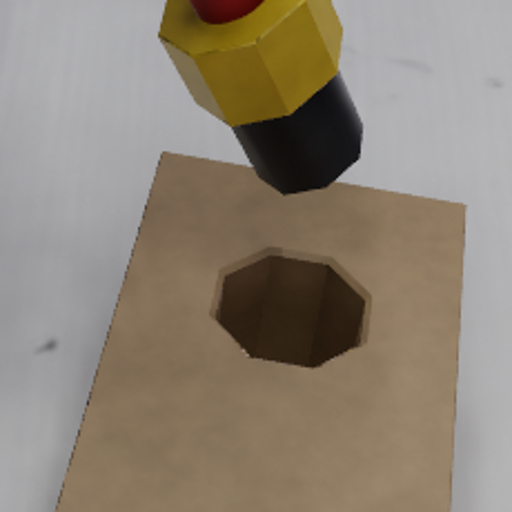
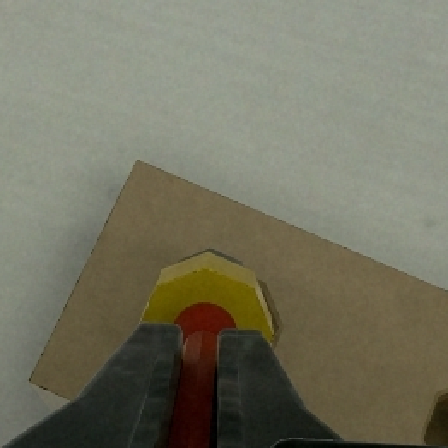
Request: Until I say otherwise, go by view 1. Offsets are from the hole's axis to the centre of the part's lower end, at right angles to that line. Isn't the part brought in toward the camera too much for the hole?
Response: No
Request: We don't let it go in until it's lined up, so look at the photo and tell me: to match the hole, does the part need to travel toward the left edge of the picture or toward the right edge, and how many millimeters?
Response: Toward the right edge, 1 mm
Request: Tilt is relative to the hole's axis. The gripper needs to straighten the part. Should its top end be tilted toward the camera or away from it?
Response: away
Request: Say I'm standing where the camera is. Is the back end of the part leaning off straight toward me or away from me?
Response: Toward
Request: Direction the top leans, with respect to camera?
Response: Toward the camera.
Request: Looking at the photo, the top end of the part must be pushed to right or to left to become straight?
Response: right
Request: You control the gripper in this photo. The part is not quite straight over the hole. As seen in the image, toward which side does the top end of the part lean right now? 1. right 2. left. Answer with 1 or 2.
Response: 2
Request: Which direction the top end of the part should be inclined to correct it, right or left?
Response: It should be inclined to the right.
